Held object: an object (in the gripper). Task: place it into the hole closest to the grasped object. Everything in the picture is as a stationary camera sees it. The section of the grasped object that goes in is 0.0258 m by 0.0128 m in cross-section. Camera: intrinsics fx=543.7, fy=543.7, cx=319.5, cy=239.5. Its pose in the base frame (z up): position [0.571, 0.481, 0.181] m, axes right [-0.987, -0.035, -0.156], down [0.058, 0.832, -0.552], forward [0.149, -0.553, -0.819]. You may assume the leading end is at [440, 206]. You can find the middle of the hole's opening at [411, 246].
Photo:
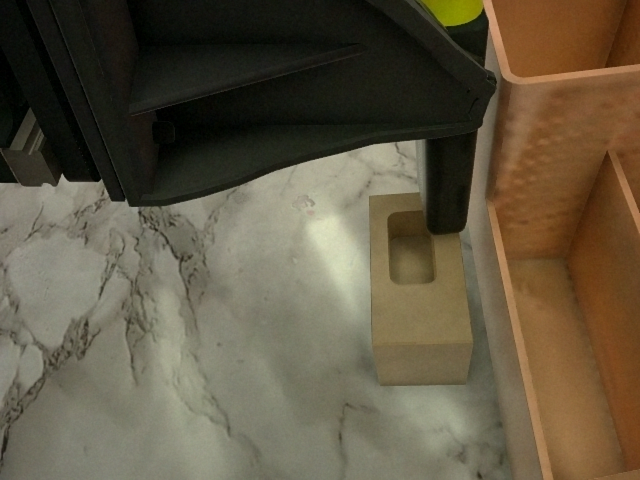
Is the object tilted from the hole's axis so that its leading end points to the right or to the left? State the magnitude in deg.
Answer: 0°

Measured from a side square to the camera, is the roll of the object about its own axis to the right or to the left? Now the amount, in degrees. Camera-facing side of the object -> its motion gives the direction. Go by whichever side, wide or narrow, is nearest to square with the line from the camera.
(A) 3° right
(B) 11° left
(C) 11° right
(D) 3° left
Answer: C

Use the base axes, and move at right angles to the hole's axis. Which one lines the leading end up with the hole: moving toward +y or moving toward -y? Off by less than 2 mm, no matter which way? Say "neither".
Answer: +y

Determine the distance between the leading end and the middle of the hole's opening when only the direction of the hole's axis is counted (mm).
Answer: 0.5 mm

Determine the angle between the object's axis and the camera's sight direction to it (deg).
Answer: 38°

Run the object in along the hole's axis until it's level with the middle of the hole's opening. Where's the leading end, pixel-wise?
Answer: [440, 207]

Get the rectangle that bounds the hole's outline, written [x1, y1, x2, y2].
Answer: [386, 209, 438, 285]

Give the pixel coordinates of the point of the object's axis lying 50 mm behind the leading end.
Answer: [444, 83]

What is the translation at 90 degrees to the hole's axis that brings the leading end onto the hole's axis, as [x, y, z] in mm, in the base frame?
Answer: [10.4, 14.3, 0.0]

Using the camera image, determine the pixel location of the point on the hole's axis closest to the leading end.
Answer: [410, 245]

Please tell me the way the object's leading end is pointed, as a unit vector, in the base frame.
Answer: [-0.01, 0.01, -1.00]

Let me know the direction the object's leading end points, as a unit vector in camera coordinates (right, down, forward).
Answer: [0.16, 0.56, 0.81]

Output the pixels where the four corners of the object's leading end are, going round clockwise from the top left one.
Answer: [416, 180], [452, 175], [467, 234], [428, 239]

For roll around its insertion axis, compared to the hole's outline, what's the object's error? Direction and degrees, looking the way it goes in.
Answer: Counterclockwise 5°

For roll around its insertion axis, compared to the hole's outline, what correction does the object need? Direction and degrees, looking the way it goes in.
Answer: Clockwise 5°

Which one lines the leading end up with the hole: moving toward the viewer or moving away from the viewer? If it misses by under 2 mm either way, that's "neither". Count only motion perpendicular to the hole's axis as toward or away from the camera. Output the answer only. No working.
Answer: toward

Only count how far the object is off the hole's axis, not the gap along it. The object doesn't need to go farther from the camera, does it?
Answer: No, it doesn't.

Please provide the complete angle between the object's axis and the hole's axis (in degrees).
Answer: 1°
